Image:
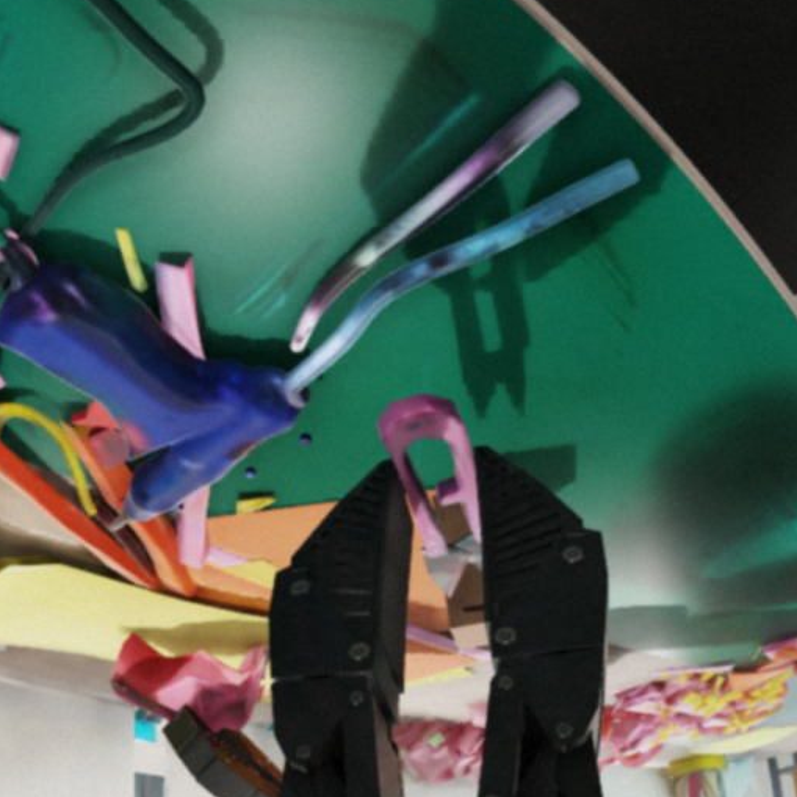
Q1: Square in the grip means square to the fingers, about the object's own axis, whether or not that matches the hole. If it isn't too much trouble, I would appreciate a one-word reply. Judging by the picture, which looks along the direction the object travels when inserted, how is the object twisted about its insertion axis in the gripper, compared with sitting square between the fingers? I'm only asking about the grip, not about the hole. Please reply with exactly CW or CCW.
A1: CCW
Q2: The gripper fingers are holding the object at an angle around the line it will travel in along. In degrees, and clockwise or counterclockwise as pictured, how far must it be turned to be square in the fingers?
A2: 15 degrees, clockwise
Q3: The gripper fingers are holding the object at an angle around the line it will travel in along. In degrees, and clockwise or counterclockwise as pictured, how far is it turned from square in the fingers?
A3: 15 degrees, counterclockwise
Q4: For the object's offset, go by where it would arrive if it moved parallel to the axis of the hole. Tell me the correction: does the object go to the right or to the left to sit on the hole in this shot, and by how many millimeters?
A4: To the right, 7 millimeters
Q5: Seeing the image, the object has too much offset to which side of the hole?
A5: The left
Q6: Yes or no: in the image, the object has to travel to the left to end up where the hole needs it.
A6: No
